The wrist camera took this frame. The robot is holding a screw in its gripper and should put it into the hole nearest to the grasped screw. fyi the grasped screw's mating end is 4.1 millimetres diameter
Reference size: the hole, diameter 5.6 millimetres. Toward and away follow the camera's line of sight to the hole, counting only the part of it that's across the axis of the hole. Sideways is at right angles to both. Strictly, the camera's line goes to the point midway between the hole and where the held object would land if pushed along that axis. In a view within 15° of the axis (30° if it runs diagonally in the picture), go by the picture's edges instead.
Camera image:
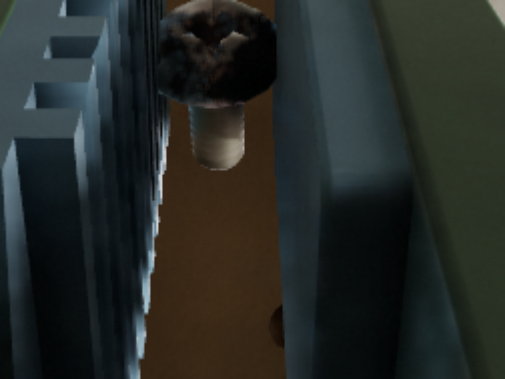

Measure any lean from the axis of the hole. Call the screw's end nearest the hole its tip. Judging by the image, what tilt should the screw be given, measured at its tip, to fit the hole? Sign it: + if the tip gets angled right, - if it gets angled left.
15°
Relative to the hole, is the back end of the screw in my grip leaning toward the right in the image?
Yes
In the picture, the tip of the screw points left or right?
left
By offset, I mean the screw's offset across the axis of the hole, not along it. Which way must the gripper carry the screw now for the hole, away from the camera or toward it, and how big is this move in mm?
Toward the camera, 2 mm.
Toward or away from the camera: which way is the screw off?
Away from the camera
